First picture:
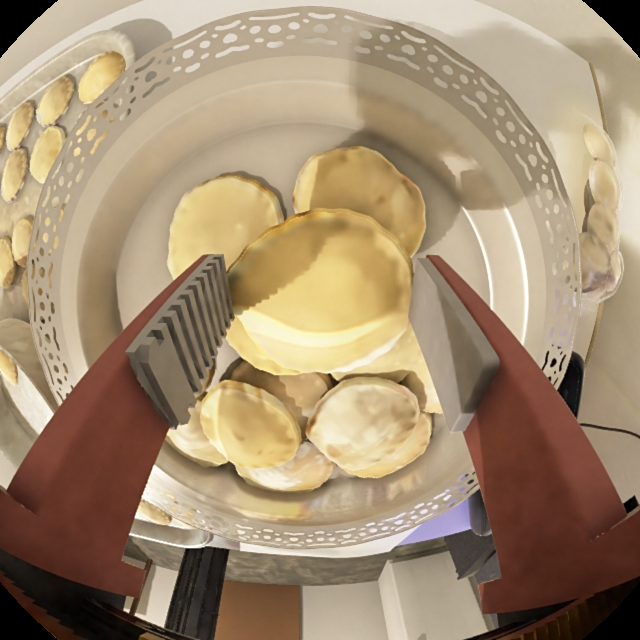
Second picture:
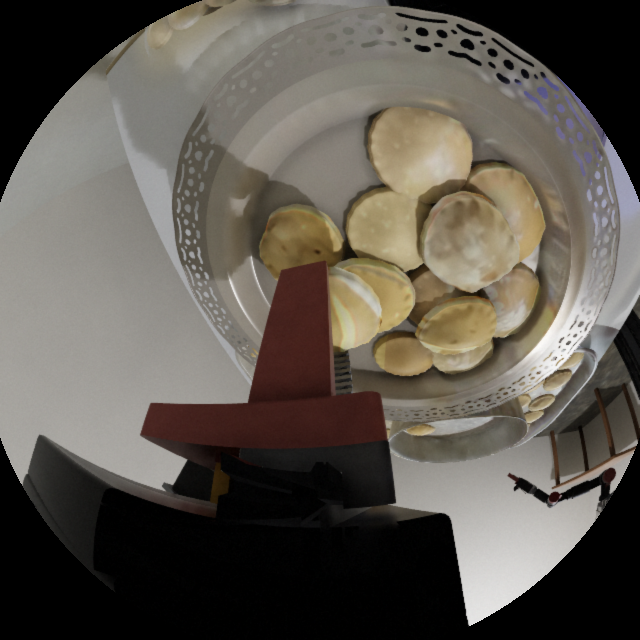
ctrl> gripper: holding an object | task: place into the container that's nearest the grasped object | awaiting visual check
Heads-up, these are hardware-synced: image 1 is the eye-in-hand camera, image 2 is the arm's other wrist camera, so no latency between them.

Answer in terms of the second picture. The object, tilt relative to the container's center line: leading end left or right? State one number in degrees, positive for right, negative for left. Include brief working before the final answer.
Leading end at (332, 315)
10 mm back along its center line: (328, 330)
If it were straight, that would be at (326, 329)
The difference has a component of 2.1 px right
At about 2.14 px/mm, that's 2.1 / 2.14 = 1.0 mm
Its tail end leans asin(1.0 / 10) = 6° that way, so its leading end points left
So: -6
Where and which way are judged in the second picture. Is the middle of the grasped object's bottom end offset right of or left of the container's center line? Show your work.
Leading end at (332, 315), container at (380, 300)
Gap along the axis ≈ 20.3 mm
Pushed straight in, it lands at (340, 291)
Its miss has a component of 41.4 px left
Scale that way ≈ 1.8 px/mm
Offset = 41.4 / 1.8 = 23.0 mm
So: Left
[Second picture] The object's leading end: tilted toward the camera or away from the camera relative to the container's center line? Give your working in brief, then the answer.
Leading end at (332, 315)
10 mm back along its center line: (328, 330)
If it were straight, that would be at (326, 329)
The difference has a component of 0.6 px away from the camera
At about 1.46 px/mm, that's 0.6 / 1.46 = 0.4 mm
Its tail end leans asin(0.4 / 10) = 2° that way, so its leading end points toward the camera
So: Toward
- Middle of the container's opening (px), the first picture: (300, 342)
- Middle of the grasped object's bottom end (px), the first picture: (319, 298)
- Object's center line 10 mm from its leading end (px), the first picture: (317, 310)
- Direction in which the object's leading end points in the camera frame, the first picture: [0.03, -0.39, 0.92]
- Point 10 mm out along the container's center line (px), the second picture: (379, 312)
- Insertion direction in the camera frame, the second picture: [0.27, -0.67, 0.69]
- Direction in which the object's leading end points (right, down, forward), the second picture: [0.18, -0.72, 0.67]
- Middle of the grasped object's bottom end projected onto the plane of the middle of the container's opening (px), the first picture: (317, 284)
